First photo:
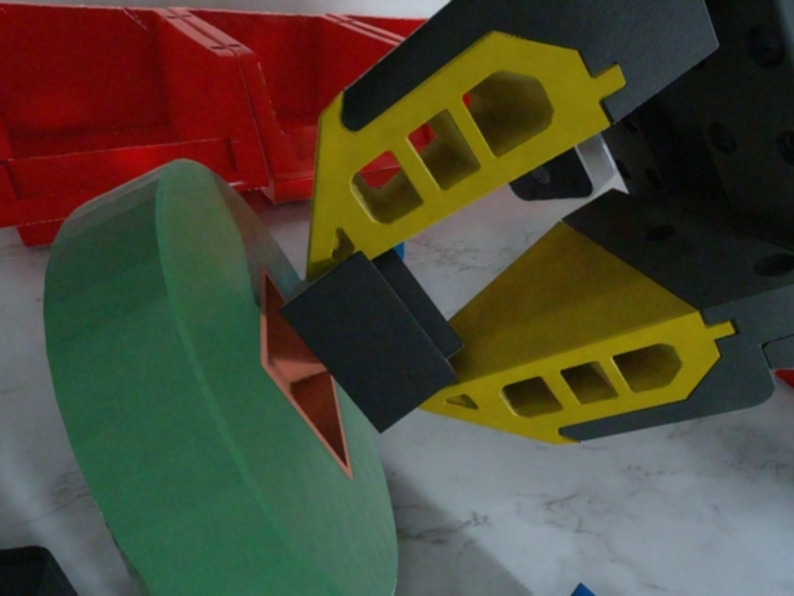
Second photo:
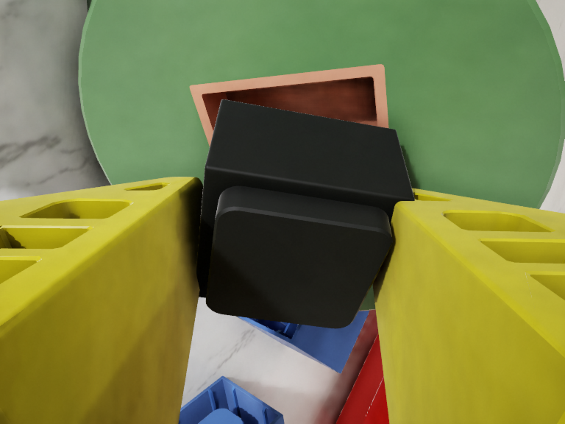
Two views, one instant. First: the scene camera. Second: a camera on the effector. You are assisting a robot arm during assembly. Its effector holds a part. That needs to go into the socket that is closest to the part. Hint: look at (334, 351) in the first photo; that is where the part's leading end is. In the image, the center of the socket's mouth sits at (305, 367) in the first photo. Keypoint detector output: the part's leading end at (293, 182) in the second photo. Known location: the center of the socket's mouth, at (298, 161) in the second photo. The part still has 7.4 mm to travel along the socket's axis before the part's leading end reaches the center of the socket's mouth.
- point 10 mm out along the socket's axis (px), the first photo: (345, 347)
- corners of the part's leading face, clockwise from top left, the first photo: (296, 284), (373, 379), (380, 435), (278, 311)
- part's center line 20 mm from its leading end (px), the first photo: (406, 297)
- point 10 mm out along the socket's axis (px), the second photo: (288, 189)
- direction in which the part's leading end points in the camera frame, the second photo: [0.03, -0.68, 0.73]
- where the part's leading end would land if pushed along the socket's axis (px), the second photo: (300, 161)
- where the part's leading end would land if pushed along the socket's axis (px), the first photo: (304, 365)
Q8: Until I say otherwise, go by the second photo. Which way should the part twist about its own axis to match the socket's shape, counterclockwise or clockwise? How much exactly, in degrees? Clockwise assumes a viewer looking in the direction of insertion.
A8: counterclockwise, 22.6 degrees
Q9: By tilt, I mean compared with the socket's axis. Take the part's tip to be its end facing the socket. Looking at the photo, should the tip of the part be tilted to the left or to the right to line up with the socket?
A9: To the right.
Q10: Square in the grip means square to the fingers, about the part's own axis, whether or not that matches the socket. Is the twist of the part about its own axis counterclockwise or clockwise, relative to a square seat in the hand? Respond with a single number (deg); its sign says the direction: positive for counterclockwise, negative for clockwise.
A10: -10.9
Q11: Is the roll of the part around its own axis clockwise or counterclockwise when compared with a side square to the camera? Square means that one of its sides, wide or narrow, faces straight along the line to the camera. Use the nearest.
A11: clockwise
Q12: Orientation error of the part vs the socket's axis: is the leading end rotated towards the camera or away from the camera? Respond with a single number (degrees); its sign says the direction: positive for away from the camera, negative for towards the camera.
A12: -0.2
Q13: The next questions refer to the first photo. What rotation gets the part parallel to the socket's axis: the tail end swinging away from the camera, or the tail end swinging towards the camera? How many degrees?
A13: away, 2.0 degrees
